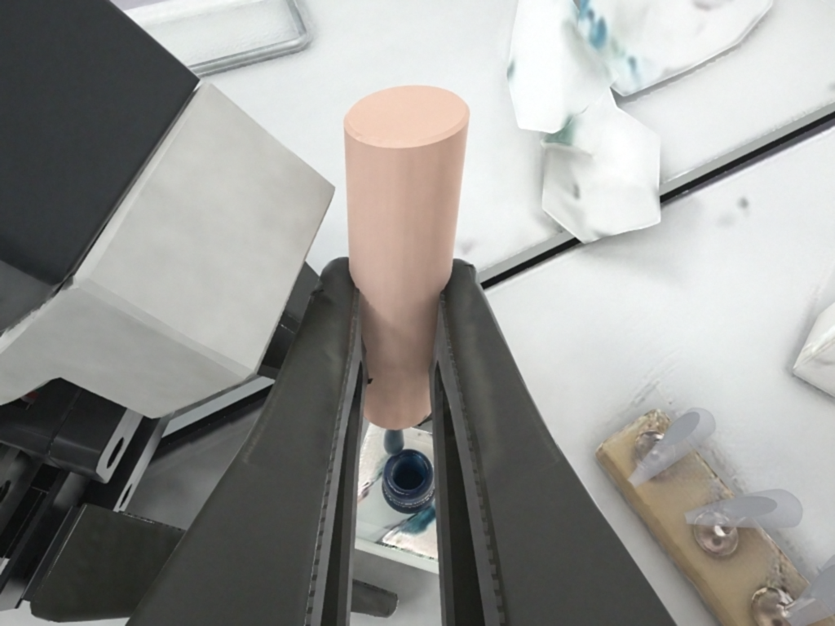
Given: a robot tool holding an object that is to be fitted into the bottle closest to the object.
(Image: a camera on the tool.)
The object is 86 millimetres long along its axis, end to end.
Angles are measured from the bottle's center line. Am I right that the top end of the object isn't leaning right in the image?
No
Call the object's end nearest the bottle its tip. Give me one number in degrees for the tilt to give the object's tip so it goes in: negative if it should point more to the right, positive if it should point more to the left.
-3°
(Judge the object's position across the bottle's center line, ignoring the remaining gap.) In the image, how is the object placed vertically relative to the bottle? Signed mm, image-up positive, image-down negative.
+4 mm
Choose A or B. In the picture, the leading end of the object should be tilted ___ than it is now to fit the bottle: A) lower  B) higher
B
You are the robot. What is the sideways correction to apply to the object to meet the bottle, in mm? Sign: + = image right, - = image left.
+3 mm
